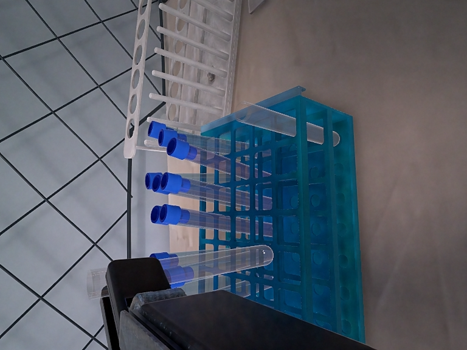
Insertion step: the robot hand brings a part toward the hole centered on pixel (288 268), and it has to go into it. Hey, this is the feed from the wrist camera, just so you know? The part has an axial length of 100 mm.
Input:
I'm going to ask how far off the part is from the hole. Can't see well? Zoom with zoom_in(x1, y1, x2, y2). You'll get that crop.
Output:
zoom_in(210, 200, 320, 310)
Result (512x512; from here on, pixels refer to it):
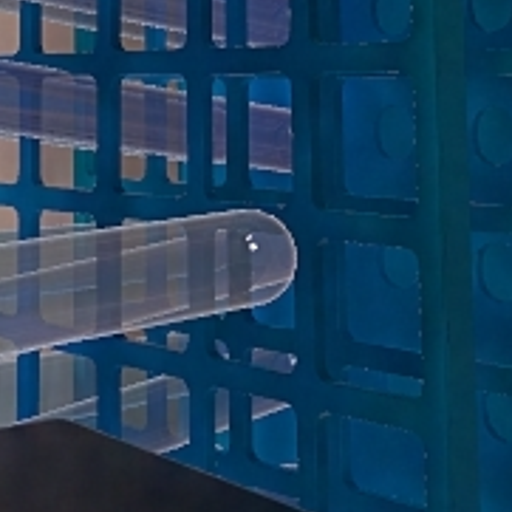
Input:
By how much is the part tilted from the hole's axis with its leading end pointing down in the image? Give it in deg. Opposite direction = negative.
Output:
-2
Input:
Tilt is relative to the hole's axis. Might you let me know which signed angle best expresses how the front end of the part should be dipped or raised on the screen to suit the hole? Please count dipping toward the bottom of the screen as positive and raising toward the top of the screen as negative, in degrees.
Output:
+2°
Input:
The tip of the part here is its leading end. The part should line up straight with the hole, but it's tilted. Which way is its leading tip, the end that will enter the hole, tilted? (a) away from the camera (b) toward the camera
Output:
b
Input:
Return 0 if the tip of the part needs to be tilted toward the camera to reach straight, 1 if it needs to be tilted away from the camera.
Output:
1
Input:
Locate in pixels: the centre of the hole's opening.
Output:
(364, 316)
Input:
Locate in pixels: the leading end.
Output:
(283, 251)
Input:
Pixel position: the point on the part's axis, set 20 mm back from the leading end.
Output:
(162, 271)
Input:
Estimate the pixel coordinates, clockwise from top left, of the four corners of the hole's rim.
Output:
(311, 237), (418, 249), (422, 403), (314, 380)
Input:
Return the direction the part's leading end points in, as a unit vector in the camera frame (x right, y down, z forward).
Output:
[0.80, 0.03, 0.60]
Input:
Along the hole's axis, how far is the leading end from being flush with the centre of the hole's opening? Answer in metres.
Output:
0.0129 m
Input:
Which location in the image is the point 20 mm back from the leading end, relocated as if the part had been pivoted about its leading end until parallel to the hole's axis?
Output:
(166, 263)
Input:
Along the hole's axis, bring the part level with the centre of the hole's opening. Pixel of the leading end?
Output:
(350, 244)
